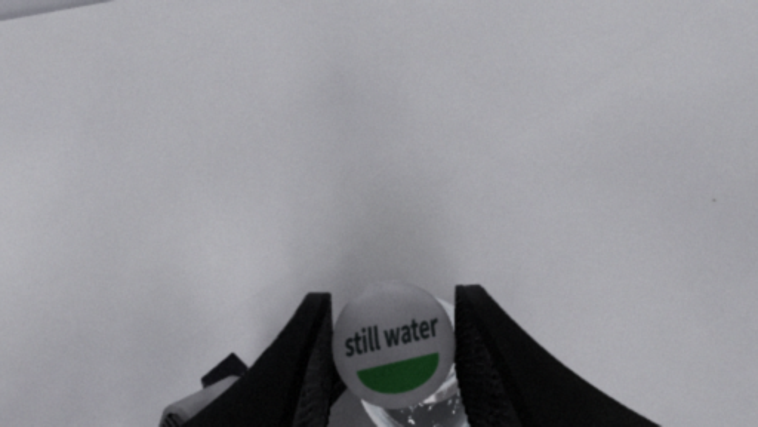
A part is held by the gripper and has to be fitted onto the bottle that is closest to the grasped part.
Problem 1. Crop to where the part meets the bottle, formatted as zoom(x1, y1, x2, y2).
zoom(300, 187, 540, 427)
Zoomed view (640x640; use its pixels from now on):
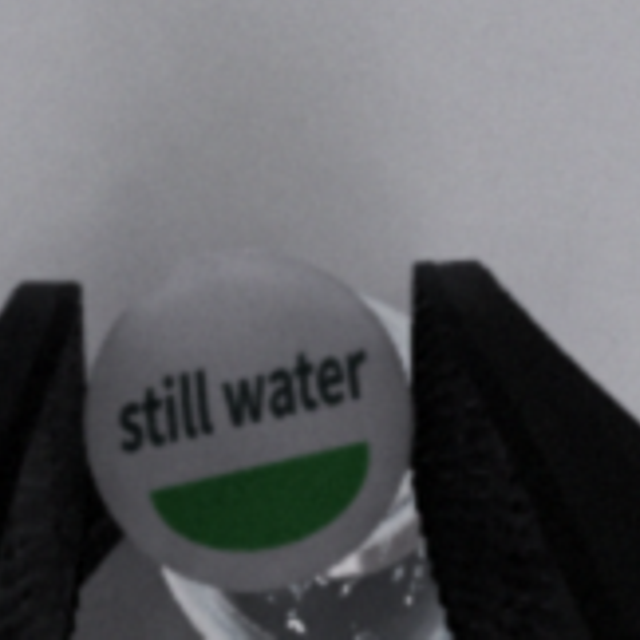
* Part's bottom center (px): (245, 405)
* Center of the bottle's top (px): (323, 403)
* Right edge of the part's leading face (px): (399, 401)
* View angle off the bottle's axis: 10°
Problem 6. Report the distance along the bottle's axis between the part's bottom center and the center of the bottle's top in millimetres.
Hard to tell from nearly end-on: about 3 to 17 mm. A look from the side would help.
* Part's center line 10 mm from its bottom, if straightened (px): (237, 386)
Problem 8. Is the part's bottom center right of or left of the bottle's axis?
Left
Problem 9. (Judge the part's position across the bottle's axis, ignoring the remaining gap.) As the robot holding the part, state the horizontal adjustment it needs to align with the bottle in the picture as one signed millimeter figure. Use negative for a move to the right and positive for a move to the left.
-7.9 mm
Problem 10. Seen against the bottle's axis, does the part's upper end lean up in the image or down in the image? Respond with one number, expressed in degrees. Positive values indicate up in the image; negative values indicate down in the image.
-16
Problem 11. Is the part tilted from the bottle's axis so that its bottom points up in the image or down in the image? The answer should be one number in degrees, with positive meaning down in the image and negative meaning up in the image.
-16
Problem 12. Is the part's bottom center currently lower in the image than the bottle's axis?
Yes
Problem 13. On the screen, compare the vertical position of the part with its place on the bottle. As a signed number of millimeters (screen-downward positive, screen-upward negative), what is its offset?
+1.0 mm
